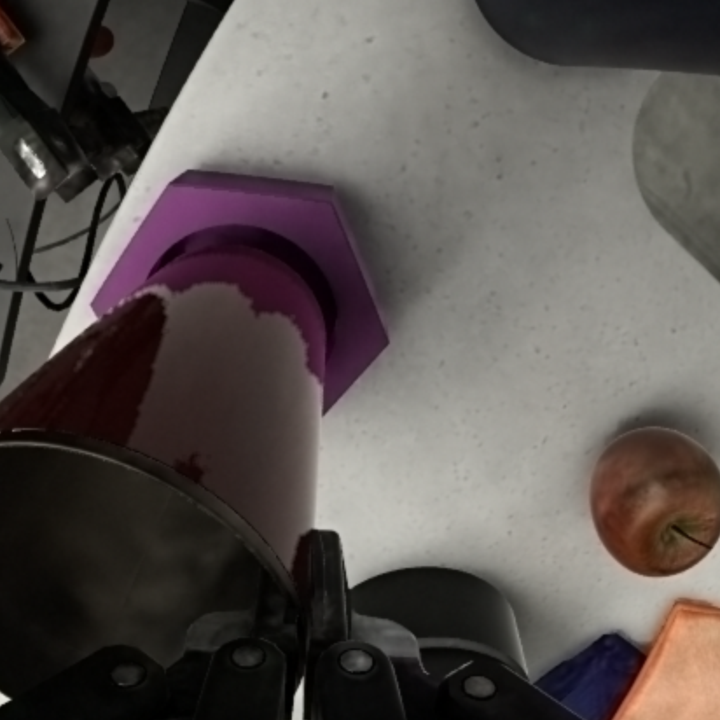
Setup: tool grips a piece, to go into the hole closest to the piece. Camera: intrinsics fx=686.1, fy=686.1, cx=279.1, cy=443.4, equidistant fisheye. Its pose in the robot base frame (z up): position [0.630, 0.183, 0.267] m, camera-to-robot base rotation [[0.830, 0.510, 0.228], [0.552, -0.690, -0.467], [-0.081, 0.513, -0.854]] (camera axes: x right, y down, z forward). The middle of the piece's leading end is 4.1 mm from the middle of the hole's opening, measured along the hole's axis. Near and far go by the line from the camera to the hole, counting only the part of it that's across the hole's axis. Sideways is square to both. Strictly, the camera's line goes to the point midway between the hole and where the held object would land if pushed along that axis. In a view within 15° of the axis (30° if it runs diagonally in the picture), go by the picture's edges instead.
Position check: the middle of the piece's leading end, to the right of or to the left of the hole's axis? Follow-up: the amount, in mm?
left, 0.2 mm
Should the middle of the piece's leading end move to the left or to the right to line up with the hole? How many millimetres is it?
right, 0.2 mm
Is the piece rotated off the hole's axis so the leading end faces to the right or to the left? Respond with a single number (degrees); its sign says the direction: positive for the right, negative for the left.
+3
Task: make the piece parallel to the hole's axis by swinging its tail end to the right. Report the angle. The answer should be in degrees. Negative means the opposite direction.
+3
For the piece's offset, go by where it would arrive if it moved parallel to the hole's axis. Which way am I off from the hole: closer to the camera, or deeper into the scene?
Deeper into the scene.
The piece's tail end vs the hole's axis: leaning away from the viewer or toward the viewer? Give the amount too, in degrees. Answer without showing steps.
away, 3°
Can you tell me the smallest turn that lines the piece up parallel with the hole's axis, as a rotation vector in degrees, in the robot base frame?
[-4, 2, 0]
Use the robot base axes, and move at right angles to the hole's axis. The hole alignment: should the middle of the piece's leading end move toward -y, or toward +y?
+y
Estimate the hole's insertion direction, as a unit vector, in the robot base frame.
[0.00, 0.00, -1.00]
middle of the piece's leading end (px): (231, 334)
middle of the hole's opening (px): (236, 322)
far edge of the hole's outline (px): (205, 403)
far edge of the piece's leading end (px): (203, 408)
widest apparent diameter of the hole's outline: 199 px
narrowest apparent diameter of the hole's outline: 184 px
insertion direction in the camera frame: [0.08, -0.51, 0.85]
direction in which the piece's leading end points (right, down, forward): [0.15, -0.54, 0.83]
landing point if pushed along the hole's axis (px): (232, 329)
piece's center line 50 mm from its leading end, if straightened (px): (207, 396)
